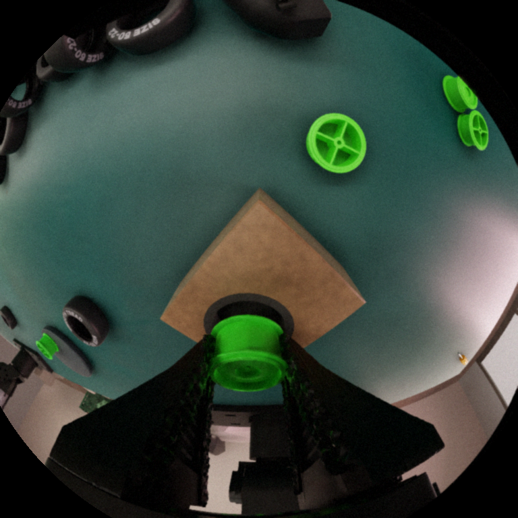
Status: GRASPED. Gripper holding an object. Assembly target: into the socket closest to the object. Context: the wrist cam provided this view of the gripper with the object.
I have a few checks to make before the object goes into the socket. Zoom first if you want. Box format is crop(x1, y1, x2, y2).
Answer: crop(170, 230, 330, 390)
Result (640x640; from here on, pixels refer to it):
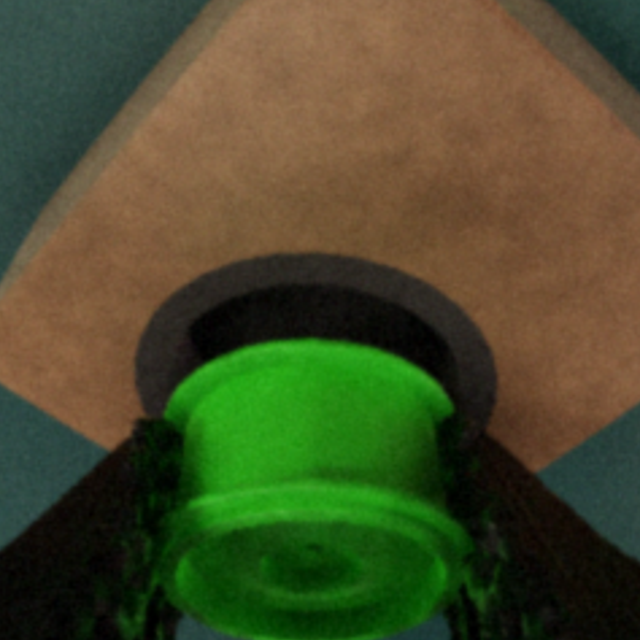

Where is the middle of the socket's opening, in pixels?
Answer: (314, 398)

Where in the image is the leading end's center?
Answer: (310, 429)

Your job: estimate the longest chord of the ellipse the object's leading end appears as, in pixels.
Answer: 287

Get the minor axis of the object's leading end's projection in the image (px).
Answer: 177

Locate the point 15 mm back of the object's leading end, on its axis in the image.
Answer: (311, 535)

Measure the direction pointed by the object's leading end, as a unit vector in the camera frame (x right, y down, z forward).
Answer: [-0.05, -0.49, 0.87]

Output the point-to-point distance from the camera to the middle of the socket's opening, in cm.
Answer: 10.2 cm

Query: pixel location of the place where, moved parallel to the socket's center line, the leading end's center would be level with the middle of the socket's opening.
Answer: (311, 403)

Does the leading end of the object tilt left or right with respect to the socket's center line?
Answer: Left

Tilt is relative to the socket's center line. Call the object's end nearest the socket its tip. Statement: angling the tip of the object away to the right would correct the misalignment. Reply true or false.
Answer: true

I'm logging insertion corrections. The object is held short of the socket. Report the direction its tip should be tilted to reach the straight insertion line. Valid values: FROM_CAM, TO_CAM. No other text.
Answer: FROM_CAM
